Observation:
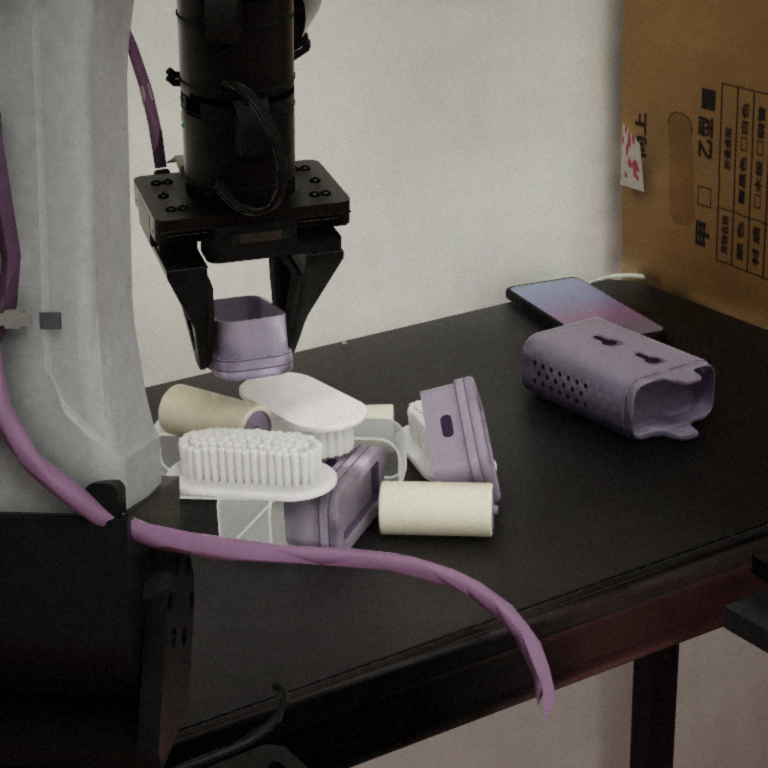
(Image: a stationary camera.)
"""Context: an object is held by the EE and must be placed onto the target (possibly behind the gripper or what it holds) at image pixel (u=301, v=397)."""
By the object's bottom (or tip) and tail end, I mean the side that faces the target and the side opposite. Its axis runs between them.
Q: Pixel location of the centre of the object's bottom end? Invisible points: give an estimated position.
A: [244, 364]
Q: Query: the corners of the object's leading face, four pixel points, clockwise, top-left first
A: [194, 357], [264, 347], [297, 373], [222, 384]
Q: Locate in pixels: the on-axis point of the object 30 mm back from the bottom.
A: [239, 311]
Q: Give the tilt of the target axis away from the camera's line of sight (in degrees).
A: 68°
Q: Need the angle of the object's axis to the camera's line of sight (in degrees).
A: 77°
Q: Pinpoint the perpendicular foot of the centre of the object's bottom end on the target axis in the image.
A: [299, 353]
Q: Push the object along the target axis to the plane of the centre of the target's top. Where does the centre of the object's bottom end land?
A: [247, 409]
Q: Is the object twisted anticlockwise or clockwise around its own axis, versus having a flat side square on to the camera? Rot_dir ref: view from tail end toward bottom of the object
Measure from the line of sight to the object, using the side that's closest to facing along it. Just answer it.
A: Anticlockwise
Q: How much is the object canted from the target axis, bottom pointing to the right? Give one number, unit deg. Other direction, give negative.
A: 1
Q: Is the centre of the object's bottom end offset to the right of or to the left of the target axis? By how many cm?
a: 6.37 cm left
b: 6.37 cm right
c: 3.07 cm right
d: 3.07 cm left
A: d
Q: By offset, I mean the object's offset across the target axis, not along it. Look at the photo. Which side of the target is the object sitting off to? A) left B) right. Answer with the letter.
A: A
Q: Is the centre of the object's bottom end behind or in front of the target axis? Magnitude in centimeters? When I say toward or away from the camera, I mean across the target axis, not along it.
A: In front, 1.26 cm
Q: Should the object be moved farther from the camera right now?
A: Yes
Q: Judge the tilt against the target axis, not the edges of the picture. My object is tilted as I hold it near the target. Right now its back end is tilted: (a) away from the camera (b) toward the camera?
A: a
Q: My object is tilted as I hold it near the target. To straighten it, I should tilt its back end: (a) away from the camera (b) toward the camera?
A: b
